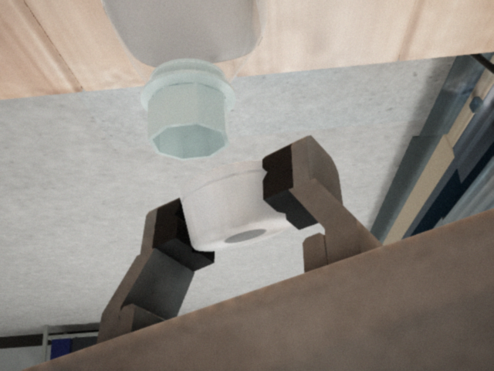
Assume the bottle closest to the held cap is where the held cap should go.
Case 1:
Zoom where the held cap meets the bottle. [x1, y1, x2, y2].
[50, 10, 340, 300]
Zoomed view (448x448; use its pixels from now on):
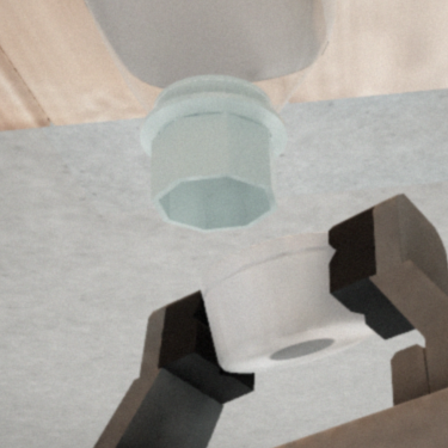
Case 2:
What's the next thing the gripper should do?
Tilt the held cap's tail end 12° to the left and 5° toward the viewer, pivoting on its leading end. Shift the held cap 12.1 mm to the left and 3.6 mm away from the viewer. Then push it straight on.
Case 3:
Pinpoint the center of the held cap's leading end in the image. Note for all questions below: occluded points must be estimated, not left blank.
(279, 264)
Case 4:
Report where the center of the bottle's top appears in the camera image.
(216, 205)
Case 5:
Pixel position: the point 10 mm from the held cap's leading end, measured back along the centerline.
(292, 312)
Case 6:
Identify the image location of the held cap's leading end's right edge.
(356, 246)
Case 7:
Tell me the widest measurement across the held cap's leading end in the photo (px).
163
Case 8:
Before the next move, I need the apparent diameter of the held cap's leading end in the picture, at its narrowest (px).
49
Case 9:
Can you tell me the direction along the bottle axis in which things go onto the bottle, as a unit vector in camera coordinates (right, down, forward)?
[-0.06, -0.92, 0.39]
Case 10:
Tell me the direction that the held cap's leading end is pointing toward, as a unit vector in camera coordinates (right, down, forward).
[-0.26, -0.92, 0.29]
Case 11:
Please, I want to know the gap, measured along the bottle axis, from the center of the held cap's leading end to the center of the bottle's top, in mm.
15.4
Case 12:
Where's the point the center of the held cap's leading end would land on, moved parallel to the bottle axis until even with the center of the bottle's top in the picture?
(275, 194)
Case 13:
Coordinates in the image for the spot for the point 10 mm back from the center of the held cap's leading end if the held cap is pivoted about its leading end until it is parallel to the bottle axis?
(281, 312)
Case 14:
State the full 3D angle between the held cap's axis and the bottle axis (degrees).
13
